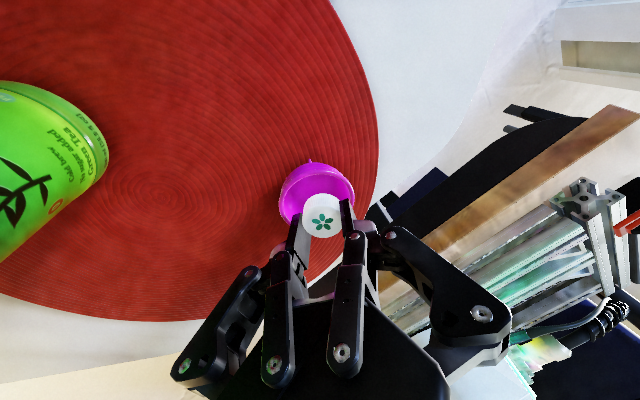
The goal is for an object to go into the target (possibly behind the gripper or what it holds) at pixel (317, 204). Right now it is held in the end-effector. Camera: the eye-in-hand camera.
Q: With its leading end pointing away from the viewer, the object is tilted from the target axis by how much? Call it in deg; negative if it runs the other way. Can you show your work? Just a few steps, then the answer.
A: Leading end at (323, 209)
10 mm back along its center line: (322, 217)
If it were straight, that would be at (325, 218)
The difference has a component of 1.1 px toward the viewer
At about 1.04 px/mm, that's 1.1 / 1.04 = 1.1 mm
Its back end leans asin(1.1 / 10) = 6° that way, so its leading end points away from the viewer
Final answer: +6

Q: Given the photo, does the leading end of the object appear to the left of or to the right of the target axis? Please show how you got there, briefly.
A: Leading end at (323, 209), target at (317, 204)
Gap along the axis ≈ 5.7 mm
Pushed straight in, it lands at (321, 205)
Its miss has a component of 3.5 px to the right
Scale that way ≈ 1.29 px/mm
Offset = 3.5 / 1.29 = 2.7 mm
Final answer: Right

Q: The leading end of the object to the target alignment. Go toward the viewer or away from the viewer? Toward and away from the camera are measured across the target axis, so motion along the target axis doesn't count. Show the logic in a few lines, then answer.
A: Leading end at (323, 209), target at (317, 204)
Gap along the axis ≈ 5.7 mm
Pushed straight in, it lands at (321, 205)
Its miss has a component of 1.5 px away from the viewer
Scale that way ≈ 1.01 px/mm
Offset = 1.5 / 1.01 = 1.5 mm
Final answer: Toward

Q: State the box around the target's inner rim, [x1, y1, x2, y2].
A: [283, 174, 351, 230]

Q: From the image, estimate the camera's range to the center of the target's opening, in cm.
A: 17.8 cm

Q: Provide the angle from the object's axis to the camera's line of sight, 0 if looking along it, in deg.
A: 35°

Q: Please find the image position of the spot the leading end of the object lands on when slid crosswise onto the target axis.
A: (319, 209)
